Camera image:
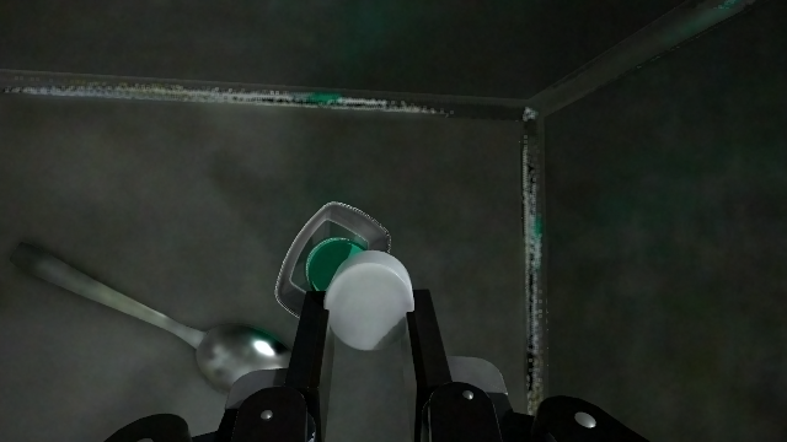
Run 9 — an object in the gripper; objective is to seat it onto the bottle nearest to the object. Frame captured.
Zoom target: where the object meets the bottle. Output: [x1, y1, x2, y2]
[250, 210, 440, 400]
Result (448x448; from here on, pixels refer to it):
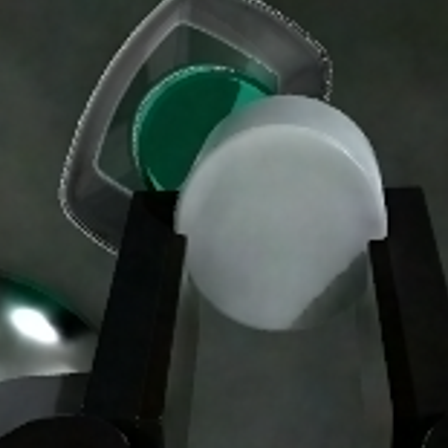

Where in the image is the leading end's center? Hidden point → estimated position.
x=287, y=187

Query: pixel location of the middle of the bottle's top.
x=218, y=148

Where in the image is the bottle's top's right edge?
x=296, y=147

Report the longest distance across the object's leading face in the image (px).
188

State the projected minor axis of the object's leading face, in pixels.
182

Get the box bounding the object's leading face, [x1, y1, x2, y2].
[193, 94, 380, 278]

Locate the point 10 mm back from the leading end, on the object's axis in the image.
x=283, y=209

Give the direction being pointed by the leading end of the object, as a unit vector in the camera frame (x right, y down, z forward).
[-0.01, -0.11, 0.99]

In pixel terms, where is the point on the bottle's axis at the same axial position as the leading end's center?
x=221, y=152

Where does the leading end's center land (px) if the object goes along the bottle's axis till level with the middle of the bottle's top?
x=280, y=182

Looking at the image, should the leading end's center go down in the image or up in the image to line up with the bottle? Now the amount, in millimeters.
4.5 mm up

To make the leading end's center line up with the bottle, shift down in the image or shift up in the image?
up

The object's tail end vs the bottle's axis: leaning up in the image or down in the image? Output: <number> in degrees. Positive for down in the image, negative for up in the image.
+8

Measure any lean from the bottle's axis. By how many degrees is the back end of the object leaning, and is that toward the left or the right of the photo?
11°, toward the left.

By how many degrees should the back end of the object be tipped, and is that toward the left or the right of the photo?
11°, toward the right.

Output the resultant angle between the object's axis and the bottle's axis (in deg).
14
